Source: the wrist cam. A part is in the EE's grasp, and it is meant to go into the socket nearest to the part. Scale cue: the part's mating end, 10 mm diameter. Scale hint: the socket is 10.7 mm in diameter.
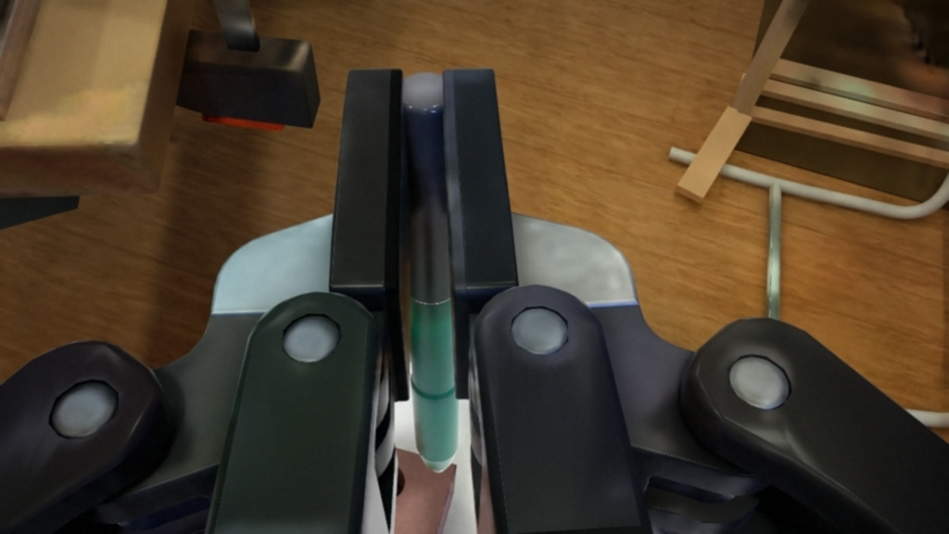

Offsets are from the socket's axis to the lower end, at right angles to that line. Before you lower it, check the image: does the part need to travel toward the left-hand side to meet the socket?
Yes

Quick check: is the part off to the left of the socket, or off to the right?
It's off to the right.

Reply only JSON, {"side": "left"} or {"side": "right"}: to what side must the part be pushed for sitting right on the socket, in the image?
{"side": "left"}

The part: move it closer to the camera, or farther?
Farther

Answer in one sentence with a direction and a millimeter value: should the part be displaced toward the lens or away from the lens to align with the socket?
It should be displaced 9 mm away from the lens.

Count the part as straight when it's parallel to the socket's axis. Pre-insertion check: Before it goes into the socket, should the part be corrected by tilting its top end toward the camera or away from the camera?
Its top end should be tilted 7° toward the camera.

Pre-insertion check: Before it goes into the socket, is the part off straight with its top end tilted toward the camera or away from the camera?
Its top end is tilted 7° away from the camera.
